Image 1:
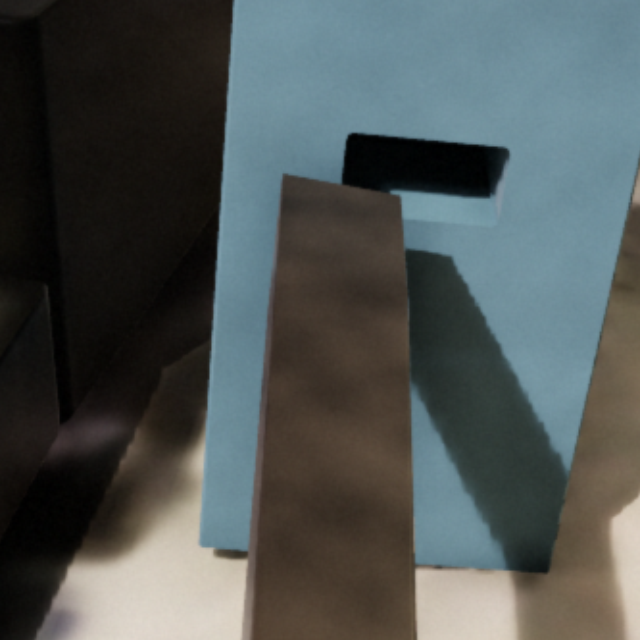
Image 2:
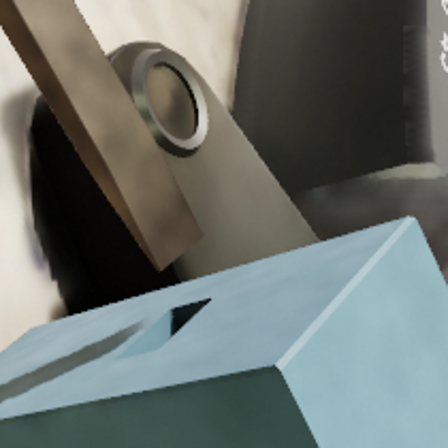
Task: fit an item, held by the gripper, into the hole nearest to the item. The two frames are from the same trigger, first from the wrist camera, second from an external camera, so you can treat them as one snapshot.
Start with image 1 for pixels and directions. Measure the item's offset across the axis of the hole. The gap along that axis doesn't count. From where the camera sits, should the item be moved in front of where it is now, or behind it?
behind
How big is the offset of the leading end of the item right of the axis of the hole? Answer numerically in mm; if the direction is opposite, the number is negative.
-7
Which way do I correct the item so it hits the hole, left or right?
right
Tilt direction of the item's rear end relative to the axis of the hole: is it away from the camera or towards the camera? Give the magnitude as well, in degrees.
away, 5°
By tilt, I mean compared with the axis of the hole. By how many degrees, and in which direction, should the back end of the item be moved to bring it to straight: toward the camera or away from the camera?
5°, toward the camera
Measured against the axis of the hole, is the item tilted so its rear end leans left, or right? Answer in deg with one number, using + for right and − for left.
-1
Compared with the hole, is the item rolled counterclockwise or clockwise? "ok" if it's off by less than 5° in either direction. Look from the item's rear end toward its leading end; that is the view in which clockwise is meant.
clockwise
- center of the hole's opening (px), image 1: (423, 180)
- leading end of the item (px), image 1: (341, 187)
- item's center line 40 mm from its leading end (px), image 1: (331, 535)
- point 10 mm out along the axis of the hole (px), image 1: (428, 235)
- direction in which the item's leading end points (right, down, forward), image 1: [0.00, -0.57, 0.82]
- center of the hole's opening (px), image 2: (164, 328)
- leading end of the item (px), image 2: (181, 253)
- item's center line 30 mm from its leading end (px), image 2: (63, 57)
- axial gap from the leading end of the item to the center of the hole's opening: 7 mm
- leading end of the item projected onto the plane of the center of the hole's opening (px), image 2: (204, 298)
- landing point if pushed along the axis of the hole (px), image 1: (342, 151)
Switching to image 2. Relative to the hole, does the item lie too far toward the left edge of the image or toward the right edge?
It lies too far toward the right edge.
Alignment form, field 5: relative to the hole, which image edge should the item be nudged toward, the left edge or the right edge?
Left edge
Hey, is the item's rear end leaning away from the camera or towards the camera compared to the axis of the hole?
away
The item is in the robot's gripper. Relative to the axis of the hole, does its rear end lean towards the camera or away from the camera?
away
